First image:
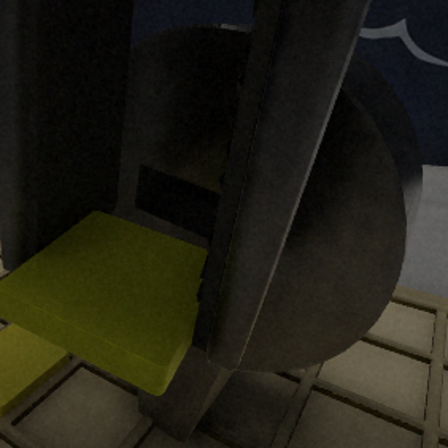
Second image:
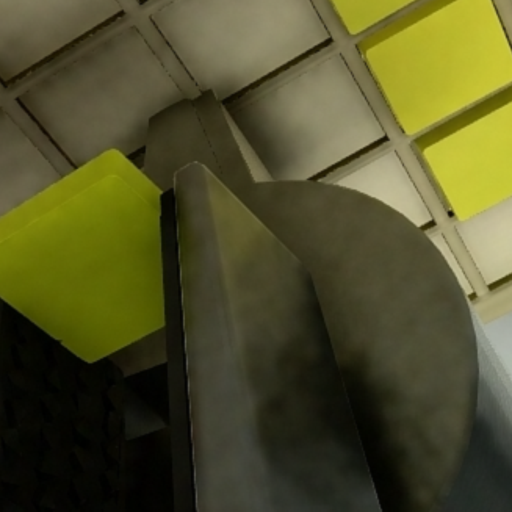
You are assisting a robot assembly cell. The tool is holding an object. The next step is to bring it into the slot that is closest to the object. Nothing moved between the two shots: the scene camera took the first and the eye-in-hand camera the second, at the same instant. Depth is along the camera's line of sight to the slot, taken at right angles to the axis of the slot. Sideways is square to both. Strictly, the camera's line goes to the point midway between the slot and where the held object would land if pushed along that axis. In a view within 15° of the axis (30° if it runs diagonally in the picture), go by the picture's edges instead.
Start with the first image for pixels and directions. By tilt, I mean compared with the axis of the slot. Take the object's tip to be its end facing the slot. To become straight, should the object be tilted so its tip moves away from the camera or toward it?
It should be tilted so its tip moves toward the camera.
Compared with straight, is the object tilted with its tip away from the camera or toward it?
It's tilted with its tip away from the camera.
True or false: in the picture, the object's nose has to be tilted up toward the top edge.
False
